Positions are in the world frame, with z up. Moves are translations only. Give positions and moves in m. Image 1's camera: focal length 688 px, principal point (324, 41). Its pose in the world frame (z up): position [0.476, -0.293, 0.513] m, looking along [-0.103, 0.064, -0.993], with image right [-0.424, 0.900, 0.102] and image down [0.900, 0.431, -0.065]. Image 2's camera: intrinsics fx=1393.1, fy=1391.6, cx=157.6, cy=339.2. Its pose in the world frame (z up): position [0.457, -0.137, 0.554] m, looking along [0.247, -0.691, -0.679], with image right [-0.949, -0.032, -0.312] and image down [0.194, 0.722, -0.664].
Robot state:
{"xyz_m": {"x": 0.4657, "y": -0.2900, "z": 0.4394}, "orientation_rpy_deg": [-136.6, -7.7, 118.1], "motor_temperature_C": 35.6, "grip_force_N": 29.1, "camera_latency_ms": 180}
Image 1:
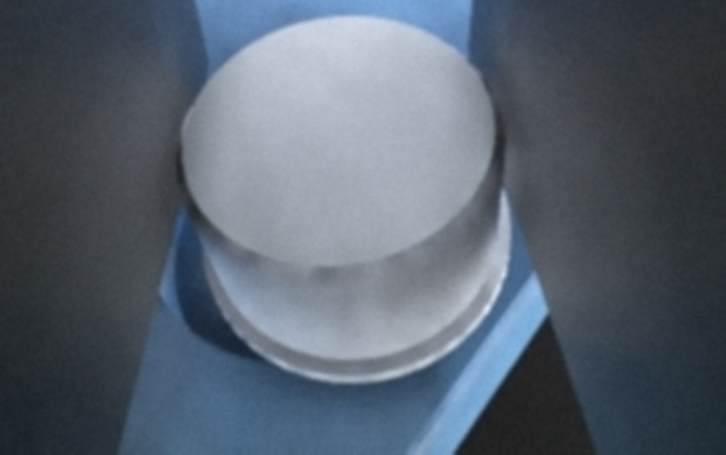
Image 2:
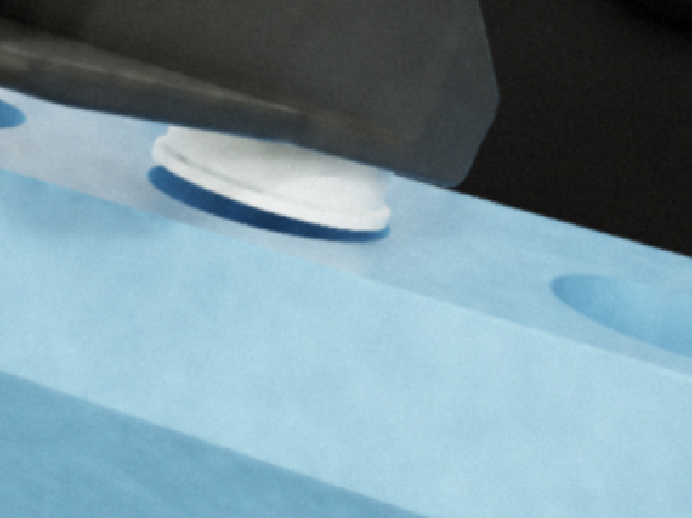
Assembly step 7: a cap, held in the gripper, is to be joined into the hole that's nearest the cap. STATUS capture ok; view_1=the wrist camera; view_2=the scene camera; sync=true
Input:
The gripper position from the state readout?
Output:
{"x": 0.4657, "y": -0.2900, "z": 0.4394}
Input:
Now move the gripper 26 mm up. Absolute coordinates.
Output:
{"x": 0.4657, "y": -0.2900, "z": 0.4654}
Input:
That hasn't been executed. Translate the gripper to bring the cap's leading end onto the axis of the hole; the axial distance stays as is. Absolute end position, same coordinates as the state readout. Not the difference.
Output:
{"x": 0.4659, "y": -0.2976, "z": 0.4351}
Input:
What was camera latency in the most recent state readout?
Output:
180 ms
